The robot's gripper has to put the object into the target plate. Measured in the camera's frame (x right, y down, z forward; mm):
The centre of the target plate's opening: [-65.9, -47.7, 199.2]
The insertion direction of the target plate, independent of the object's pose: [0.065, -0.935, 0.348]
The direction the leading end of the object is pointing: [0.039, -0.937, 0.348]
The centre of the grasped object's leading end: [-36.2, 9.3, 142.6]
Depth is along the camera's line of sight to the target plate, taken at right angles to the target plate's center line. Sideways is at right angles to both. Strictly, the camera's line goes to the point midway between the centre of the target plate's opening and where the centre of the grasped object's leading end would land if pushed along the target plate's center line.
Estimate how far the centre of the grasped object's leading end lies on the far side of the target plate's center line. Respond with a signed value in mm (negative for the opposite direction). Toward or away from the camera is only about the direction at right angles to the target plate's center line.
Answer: -42.9
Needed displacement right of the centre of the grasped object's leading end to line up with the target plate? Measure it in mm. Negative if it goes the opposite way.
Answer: -20.9
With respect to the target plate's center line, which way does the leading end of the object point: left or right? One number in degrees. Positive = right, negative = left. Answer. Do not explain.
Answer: -1
